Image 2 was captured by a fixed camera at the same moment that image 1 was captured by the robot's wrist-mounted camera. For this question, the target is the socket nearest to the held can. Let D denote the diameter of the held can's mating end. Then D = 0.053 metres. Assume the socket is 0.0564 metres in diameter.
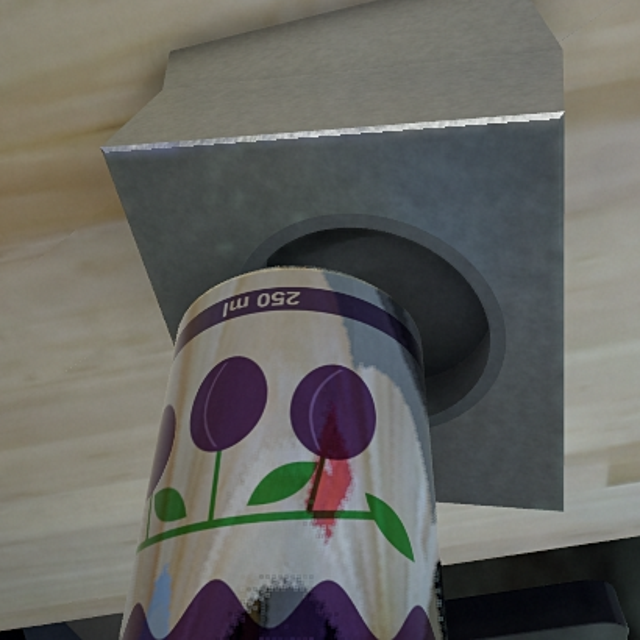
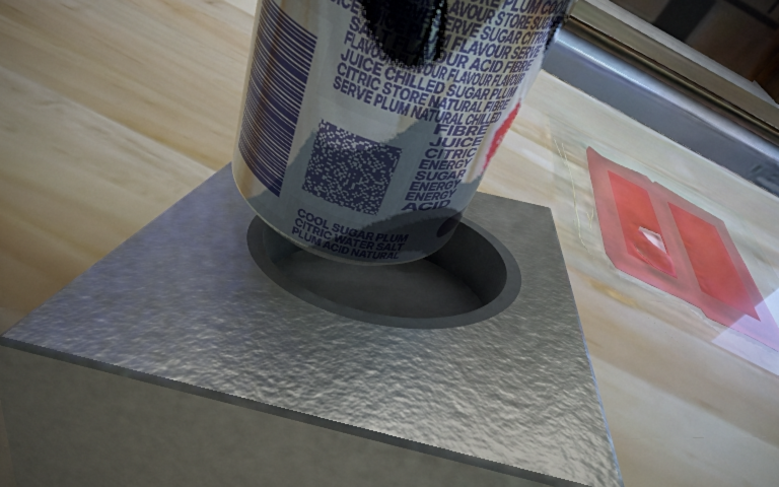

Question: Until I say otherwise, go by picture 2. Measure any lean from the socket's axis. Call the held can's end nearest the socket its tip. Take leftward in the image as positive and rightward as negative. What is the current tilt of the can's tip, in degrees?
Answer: 9°
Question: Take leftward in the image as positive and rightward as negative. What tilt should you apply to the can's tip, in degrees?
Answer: -9°
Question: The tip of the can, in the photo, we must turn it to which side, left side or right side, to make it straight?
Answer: right
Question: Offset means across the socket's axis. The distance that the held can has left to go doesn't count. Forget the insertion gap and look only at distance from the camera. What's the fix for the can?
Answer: Move it toward the camera.
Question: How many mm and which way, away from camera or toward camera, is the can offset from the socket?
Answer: 6.8 mm away from the camera.
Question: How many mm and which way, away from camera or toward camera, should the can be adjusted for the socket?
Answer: 6.8 mm toward the camera.
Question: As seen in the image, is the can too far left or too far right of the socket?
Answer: Too far left
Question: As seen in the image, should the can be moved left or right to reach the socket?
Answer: Right
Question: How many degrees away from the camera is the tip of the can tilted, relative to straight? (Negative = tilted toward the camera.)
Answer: 14°
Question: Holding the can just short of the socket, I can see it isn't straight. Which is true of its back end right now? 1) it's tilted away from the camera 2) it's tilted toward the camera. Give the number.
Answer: 2
